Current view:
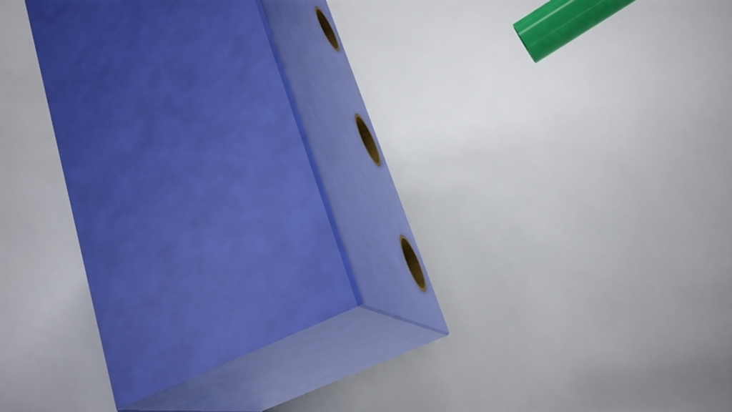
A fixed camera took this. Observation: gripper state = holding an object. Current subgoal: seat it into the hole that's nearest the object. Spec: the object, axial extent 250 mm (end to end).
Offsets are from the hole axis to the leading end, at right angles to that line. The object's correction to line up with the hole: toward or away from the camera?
Away
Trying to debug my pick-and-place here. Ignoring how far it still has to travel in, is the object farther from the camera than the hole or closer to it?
Closer
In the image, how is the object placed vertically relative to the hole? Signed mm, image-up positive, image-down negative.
+3.5 mm
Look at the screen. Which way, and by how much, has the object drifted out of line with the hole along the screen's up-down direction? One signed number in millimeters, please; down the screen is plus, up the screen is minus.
-3.5 mm
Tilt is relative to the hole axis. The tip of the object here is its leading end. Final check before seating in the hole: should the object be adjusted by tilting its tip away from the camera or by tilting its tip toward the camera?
It should be adjusted by tilting its tip 2° away from the camera.
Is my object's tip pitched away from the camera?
No.
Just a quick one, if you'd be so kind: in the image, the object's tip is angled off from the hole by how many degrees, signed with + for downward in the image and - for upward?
+6°
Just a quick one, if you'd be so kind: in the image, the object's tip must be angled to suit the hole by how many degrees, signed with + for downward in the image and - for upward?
-6°
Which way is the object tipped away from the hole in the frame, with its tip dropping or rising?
dropping
